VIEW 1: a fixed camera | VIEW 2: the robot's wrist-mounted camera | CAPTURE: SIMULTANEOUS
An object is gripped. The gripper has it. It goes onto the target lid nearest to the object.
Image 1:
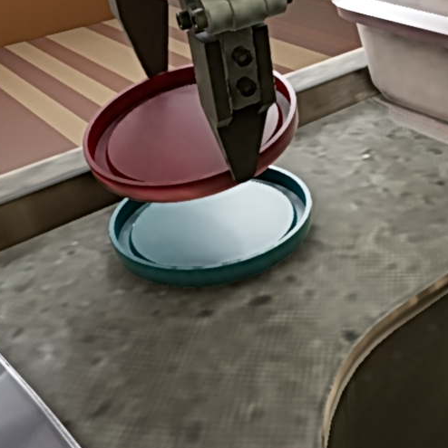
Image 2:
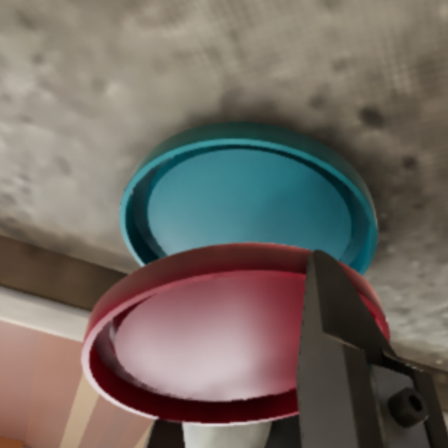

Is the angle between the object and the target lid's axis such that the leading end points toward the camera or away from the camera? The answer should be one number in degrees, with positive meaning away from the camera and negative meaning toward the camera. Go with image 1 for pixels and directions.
9

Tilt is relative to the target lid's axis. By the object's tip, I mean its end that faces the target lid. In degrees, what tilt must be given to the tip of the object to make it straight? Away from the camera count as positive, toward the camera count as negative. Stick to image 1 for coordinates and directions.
-9°

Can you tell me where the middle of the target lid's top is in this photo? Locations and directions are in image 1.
[211, 208]

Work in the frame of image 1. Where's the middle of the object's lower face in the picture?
[195, 134]

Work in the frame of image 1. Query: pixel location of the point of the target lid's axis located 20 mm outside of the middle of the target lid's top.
[204, 165]

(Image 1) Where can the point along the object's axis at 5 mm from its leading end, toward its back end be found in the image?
[192, 124]

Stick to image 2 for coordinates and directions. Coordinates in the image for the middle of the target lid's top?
[246, 243]

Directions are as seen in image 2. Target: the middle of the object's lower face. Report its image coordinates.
[236, 337]

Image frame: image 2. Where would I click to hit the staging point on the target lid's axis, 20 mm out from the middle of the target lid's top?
[239, 294]

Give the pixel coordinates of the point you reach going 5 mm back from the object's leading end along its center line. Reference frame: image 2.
[238, 352]

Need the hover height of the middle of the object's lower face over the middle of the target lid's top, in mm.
33.5

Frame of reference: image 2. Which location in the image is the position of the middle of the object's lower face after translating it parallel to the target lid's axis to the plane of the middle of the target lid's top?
[248, 246]

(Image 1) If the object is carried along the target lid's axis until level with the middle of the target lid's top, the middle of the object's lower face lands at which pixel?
[207, 208]

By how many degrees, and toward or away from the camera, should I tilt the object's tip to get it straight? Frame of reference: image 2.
2 degrees, toward the camera.

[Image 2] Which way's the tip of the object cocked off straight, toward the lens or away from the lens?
Away
